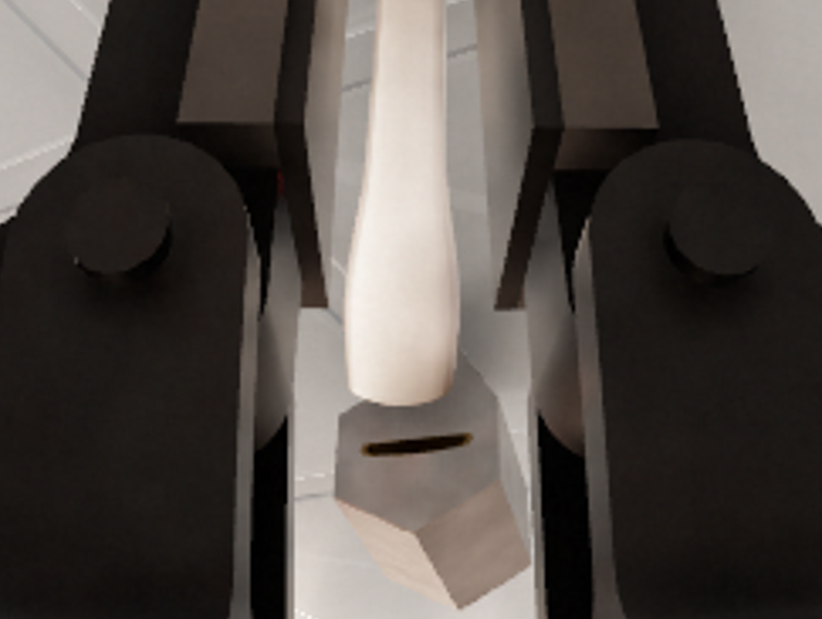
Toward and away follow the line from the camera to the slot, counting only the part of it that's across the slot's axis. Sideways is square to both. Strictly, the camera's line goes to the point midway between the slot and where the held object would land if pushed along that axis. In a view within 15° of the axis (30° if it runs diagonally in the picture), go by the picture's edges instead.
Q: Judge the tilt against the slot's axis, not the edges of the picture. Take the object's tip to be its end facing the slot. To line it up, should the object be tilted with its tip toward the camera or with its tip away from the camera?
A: Tilt it 14° with its tip toward the camera.
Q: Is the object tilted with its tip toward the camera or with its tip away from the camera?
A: It's tilted 14° with its tip away from the camera.
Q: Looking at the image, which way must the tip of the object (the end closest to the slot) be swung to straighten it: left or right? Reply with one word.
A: right
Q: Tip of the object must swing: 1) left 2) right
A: 2
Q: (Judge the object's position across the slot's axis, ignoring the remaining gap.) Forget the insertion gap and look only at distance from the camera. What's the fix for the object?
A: Move it toward the camera.
